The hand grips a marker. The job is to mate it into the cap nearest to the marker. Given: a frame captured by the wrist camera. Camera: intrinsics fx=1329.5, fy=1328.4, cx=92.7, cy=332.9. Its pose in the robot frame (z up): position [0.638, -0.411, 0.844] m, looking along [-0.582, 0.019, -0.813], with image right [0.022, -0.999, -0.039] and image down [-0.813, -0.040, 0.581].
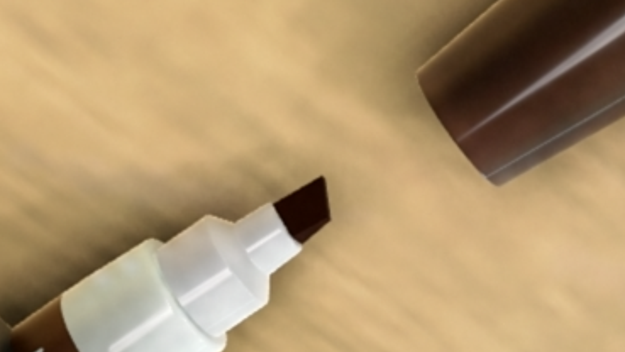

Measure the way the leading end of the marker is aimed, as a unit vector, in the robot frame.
[0.64, -0.76, -0.08]

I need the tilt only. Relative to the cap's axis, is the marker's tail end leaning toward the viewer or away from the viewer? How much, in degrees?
6 deg toward

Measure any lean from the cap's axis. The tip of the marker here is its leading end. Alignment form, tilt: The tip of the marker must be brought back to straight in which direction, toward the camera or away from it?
The tip must be brought back 6° toward the camera.

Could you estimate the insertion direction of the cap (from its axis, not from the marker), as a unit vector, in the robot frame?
[0.69, -0.72, 0.00]

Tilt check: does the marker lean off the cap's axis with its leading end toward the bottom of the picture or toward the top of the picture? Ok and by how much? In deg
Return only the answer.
1 deg down

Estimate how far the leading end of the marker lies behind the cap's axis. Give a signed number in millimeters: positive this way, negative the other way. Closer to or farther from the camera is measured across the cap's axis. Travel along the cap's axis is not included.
2

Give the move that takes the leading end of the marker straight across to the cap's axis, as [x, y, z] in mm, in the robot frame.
[-1.1, -1.0, 2.9]

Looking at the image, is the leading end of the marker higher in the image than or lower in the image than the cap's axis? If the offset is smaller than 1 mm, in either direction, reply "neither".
Higher

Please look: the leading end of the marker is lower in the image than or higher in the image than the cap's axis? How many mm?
3 mm higher

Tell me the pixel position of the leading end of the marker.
(331, 189)

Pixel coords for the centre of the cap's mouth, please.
(457, 129)

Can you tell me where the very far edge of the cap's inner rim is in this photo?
(464, 124)

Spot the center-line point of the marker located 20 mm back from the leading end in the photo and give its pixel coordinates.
(190, 286)

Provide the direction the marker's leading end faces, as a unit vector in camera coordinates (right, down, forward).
[0.78, -0.54, -0.32]

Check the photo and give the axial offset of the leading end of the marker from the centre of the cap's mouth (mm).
15

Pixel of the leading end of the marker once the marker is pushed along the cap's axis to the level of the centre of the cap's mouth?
(445, 108)

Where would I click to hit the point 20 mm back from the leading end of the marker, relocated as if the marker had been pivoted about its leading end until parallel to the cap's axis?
(196, 285)

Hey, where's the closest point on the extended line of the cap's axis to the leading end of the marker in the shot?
(342, 210)
